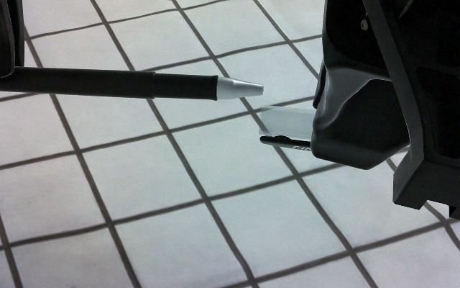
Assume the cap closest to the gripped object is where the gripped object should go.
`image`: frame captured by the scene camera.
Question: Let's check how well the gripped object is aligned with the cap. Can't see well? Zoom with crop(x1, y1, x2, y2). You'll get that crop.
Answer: crop(160, 10, 320, 170)
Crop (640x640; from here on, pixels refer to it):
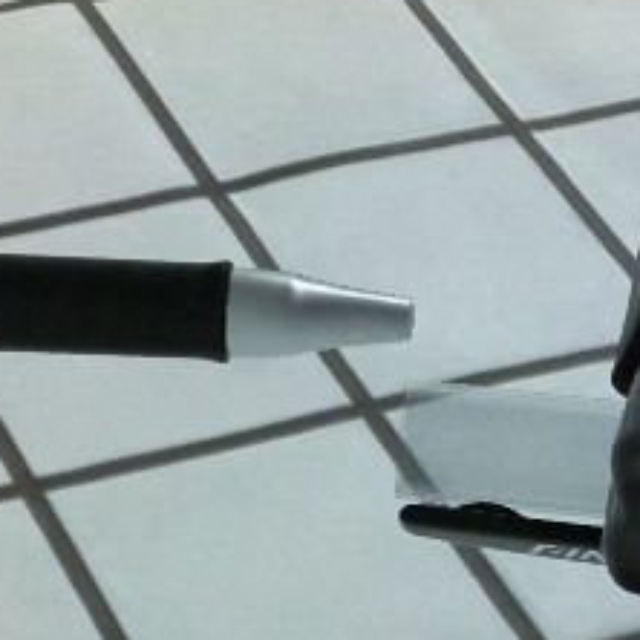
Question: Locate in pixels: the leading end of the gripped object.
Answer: [413, 319]
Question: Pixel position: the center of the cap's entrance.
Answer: [401, 439]
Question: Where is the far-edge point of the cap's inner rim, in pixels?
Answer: [404, 438]
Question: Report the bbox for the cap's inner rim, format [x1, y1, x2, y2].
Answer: [395, 383, 407, 494]
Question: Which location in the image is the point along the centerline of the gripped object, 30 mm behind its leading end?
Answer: [56, 305]
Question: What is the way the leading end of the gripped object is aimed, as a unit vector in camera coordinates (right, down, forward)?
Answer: [1.00, 0.05, -0.08]
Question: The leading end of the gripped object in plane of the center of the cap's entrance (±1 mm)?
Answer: yes
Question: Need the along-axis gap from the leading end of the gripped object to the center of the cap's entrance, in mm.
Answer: 0.4 mm
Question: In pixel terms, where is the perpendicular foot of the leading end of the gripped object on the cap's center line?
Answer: [396, 438]
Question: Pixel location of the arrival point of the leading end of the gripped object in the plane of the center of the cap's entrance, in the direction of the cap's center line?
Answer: [418, 320]
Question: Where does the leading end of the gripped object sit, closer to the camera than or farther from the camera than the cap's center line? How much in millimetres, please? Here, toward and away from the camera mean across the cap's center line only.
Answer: Hard to tell from this view: probably between 3.0 mm closer and 14.0 mm farther. A closer look or another angle would help.
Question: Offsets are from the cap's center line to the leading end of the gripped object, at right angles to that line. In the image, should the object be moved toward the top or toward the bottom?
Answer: Bottom
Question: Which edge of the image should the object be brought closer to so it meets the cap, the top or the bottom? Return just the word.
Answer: bottom
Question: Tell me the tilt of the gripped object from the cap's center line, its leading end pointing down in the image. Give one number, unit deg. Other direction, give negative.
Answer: -3
